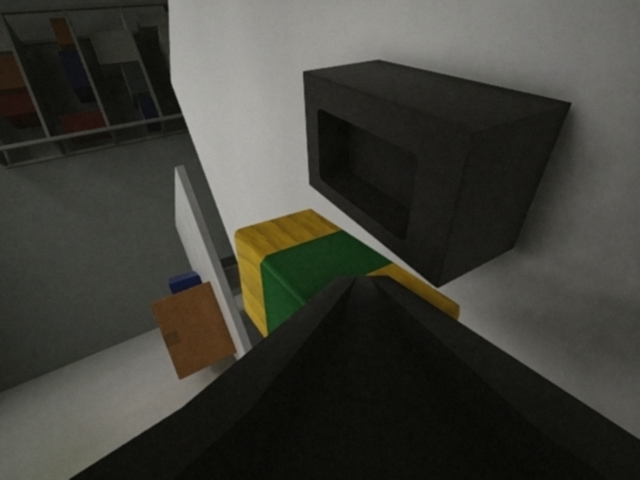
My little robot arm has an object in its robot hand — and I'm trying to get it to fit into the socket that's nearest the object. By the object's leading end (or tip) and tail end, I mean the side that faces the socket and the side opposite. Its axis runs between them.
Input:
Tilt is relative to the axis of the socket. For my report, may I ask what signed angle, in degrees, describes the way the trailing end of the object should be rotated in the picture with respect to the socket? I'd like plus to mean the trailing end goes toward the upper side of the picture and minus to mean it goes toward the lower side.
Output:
-1.9°
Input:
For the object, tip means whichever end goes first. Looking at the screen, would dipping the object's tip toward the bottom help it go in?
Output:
No
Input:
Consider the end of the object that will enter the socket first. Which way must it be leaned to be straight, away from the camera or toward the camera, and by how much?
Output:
Toward the camera, 6.0°
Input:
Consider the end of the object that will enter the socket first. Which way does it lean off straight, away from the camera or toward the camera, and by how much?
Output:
Away from the camera, 6.0°
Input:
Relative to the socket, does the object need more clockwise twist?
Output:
Yes.
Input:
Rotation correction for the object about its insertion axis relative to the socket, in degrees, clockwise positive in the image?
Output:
+5.2
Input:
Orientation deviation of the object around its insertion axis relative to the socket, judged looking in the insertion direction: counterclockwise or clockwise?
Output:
counterclockwise
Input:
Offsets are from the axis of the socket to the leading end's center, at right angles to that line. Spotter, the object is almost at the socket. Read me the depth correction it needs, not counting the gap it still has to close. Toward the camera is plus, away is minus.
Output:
-18.9 mm
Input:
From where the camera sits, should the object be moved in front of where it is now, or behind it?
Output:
behind
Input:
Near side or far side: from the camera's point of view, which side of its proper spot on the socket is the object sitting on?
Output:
Near side
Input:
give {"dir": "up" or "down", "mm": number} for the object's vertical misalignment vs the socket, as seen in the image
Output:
{"dir": "down", "mm": 30.0}
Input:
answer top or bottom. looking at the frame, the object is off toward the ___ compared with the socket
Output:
bottom
